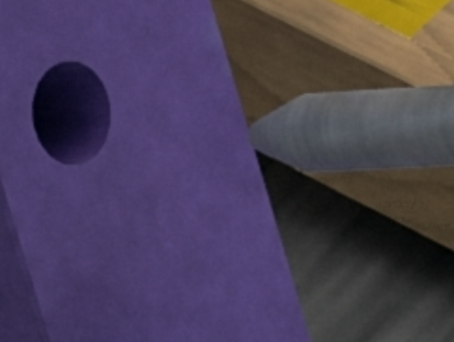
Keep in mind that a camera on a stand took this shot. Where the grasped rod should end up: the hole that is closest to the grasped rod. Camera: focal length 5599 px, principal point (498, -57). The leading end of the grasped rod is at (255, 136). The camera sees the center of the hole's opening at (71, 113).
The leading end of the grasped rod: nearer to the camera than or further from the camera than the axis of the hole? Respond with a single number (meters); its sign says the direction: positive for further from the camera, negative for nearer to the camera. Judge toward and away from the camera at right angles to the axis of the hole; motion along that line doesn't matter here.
0.002

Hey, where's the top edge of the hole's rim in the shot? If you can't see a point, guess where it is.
(68, 60)

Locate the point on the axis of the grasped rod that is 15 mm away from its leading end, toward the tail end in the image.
(393, 128)

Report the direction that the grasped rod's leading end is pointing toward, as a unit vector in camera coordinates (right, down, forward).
[-0.72, 0.06, 0.69]

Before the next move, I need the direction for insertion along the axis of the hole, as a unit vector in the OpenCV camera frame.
[-0.71, 0.07, 0.70]

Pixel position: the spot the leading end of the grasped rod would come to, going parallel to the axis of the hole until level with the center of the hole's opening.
(92, 146)

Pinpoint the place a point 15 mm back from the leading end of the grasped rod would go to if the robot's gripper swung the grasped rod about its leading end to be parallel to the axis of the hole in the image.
(392, 127)
